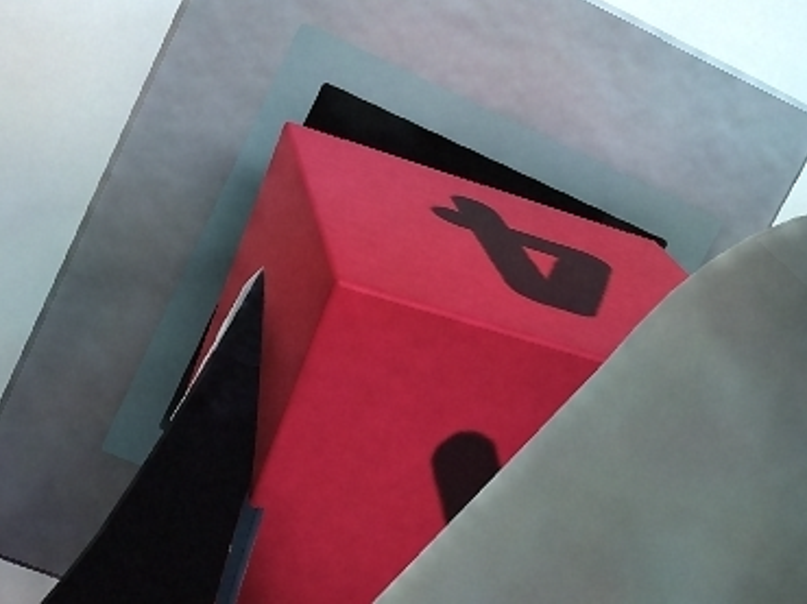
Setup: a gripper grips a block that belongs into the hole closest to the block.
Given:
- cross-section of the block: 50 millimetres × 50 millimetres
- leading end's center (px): [406, 362]
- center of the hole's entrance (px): [415, 334]
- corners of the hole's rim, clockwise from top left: [324, 81], [668, 241], [497, 559], [157, 428]
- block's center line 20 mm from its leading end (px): [436, 440]
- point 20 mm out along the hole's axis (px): [435, 393]
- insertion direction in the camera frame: [-0.14, -0.24, 0.96]
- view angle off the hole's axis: 22 degrees
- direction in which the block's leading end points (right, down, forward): [-0.20, -0.30, 0.93]
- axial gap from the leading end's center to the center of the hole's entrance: 9.4 mm
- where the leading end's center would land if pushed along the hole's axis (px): [398, 336]

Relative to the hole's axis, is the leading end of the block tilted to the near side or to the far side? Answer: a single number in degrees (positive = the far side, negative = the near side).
-5

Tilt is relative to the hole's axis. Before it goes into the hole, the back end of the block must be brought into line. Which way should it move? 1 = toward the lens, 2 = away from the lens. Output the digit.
1

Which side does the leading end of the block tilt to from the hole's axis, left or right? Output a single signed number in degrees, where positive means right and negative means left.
-2

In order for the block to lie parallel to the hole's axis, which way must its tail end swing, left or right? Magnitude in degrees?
2 degrees left

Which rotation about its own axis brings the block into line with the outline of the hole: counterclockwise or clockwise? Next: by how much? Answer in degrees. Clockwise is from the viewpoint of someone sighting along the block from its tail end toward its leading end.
5 degrees clockwise

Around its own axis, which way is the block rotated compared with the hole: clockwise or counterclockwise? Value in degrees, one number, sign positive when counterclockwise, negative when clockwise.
5
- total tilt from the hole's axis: 5 degrees
